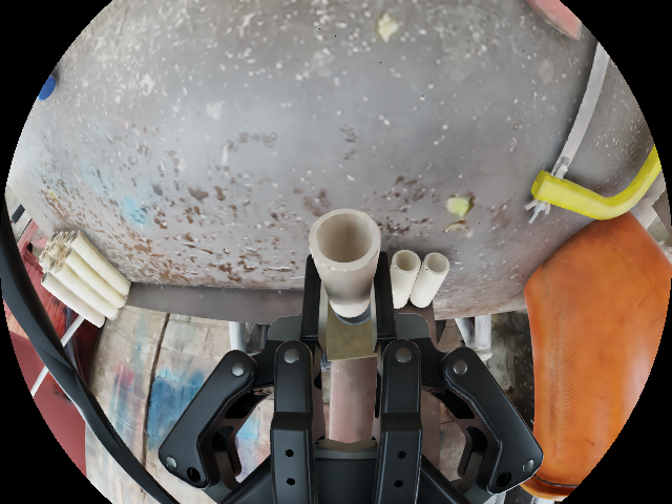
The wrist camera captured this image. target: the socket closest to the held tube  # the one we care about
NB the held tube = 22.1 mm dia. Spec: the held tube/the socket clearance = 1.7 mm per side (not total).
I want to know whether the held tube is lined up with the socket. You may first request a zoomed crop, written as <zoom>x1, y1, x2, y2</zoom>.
<zoom>270, 210, 430, 370</zoom>
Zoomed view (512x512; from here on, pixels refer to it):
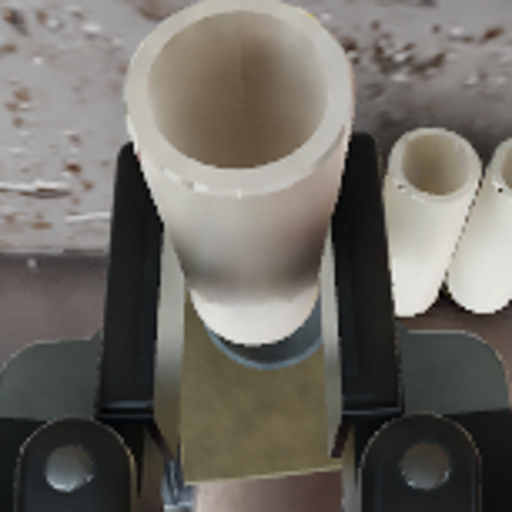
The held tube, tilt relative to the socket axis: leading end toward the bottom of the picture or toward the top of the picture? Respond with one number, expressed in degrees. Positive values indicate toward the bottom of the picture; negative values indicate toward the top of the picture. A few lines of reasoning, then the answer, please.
Leading end at (254, 282)
50 mm back along its center line: (243, 152)
If it were straight, that would be at (241, 196)
The difference has a component of 44.8 px toward the top of the picture
At about 8.72 px/mm, that's 44.8 / 8.72 = 5.1 mm
Its rear end leans asin(5.1 / 50) = 6° that way, so its leading end points toward the bottom of the picture
So: 6
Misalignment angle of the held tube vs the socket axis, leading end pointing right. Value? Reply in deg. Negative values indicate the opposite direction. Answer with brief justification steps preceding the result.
Leading end at (254, 282)
50 mm back along its center line: (243, 152)
If it were straight, that would be at (241, 196)
The difference has a component of 2.7 px right
At about 9.15 px/mm, that's 2.7 / 9.15 = 0.3 mm
Its rear end leans asin(0.3 / 50) = 0° that way
So: 0
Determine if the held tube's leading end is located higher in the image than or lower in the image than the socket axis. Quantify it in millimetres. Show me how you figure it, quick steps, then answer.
Leading end at (254, 282), socket at (268, 300)
Gap along the axis ≈ 23.3 mm
Pushed straight in, it lands at (257, 303)
Its miss has a component of 2.6 px toward the bottom of the picture
Scale that way ≈ 4.86 px/mm
Offset = 2.6 / 4.86 = 0.5 mm
So: 0.5 mm lower
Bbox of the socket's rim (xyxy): [205, 239, 331, 363]
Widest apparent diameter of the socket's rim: 126 px
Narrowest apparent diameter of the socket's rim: 123 px
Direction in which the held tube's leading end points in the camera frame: [0.08, 0.47, 0.88]
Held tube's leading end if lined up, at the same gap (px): (267, 279)
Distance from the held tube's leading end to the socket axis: 2.4 mm
